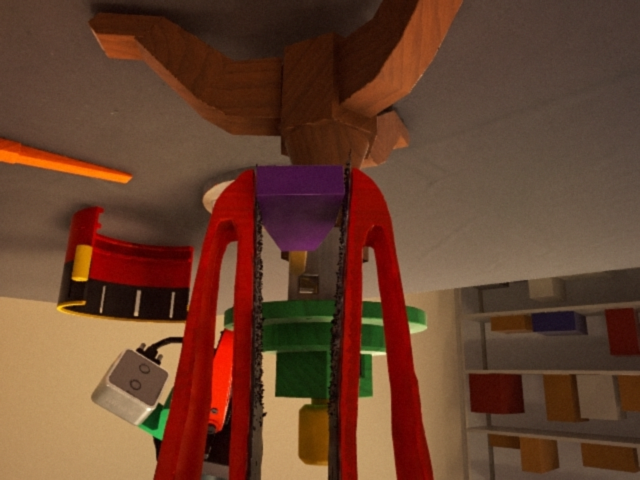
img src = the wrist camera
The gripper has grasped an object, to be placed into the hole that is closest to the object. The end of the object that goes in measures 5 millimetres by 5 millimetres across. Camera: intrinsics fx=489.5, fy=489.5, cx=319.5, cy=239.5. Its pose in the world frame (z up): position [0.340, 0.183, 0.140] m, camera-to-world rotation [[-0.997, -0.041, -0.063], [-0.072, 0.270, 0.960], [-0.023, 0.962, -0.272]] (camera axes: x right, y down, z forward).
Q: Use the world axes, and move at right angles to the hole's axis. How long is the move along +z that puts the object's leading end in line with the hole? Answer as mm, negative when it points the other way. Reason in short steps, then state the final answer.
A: Move right ≈ 3.8 mm, along [-1.00, 0.00, -0.02]
Move down in the image ≈ 4.9 mm, along [-0.02, 0.00, 1.00]
z: 3.8 × -0.02 + 4.9 × 1.0 = 4.8 mm
Answer: 4.8

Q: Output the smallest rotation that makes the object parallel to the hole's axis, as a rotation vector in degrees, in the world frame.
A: [0, 0, -1]

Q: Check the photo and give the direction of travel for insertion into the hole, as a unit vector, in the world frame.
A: [0.00, 1.00, 0.00]

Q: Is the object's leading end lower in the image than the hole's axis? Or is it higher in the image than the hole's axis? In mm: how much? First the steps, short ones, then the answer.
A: Leading end at (296, 268), hole at (308, 284)
Gap along the axis ≈ 0.6 mm
Pushed straight in, it lands at (296, 269)
Its miss has a component of 14.8 px up in the image
Scale that way ≈ 3.01 px/mm
Offset = 14.8 / 3.01 = 4.9 mm
Answer: Higher, 4.9 mm

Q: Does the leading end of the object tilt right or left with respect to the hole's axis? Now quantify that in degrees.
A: Right, 1 deg

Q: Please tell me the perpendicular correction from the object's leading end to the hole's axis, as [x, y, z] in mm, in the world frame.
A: [-3.9, 0.0, 4.8]

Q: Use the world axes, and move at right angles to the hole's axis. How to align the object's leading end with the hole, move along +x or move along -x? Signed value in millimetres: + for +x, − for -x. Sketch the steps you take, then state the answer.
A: Move right ≈ 3.8 mm, along [-1.00, 0.00, -0.02]
Move down in the image ≈ 4.9 mm, along [-0.02, 0.00, 1.00]
x: 3.8 × -1.0 + 4.9 × -0.02 = -3.9 mm
Answer: -3.9

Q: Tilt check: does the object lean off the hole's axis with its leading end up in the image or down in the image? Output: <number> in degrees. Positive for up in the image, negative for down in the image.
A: 0

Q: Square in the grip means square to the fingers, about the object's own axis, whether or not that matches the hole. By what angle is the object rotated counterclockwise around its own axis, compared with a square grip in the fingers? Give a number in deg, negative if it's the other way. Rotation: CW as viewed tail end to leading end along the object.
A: 2
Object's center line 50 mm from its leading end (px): (298, 221)
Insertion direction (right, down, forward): [-0.07, 0.27, 0.96]
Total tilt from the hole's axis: 1 deg
